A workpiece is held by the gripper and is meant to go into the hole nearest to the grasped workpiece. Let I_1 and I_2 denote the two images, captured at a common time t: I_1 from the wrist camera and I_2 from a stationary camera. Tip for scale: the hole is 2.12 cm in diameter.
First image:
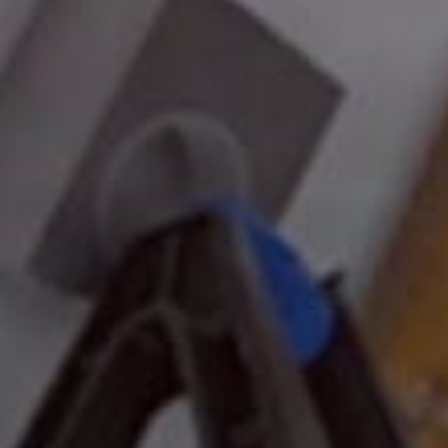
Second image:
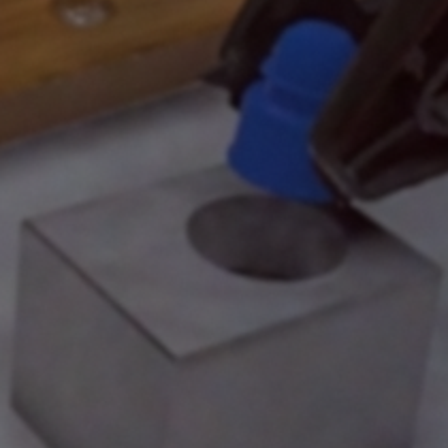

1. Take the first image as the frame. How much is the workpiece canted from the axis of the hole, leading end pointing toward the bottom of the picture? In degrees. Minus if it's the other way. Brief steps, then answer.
Leading end at (208,259)
20 mm back along its center line: (303,337)
If it were straight, that would be at (318,315)
The difference has a component of 26.2 px toward the bottom of the picture
At about 9.34 px/mm, that's 26.2 / 9.34 = 2.8 mm
Its rear end leans asin(2.8 / 20) = 8° that way, so its leading end points toward the top of the picture
Answer: -8
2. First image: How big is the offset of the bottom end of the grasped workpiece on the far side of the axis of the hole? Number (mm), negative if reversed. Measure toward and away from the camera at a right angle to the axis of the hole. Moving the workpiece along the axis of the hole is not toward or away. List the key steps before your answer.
The first image: leading end at (208,259), hole at (175,203)
The second image: leading end at (286,170), hole at (266,236)
Let g be the gap along the axis, d the offset away from the first image's camera, and s the offset downward in the first image
s ≈ 4.6 mm
In the first image it looks 6.4 mm out along the axis: 0.62 g + 0.79 d - 0.02 s = 6.4
In the second image it looks 8.9 mm out along the axis: 0.85 g + 0.37 d + 0.37 s = 8.9
Solving: g = 7.4 mm, d = 2.4 mm
Answer: 2.4
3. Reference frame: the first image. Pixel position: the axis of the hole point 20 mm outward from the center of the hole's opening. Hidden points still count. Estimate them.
(277,249)
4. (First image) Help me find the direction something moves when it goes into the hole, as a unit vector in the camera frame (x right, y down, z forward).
[-0.62, -0.28, 0.73]
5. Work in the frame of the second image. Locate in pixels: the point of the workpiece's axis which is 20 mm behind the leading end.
(323,31)
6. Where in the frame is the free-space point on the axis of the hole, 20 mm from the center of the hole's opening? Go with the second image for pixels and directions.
(283,101)
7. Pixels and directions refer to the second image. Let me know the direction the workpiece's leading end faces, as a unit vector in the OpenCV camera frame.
[-0.18, 0.92, 0.35]
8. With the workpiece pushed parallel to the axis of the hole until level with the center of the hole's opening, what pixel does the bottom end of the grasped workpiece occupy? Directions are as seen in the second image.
(280,219)
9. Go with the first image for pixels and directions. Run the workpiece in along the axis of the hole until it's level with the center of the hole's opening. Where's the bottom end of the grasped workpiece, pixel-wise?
(174,242)
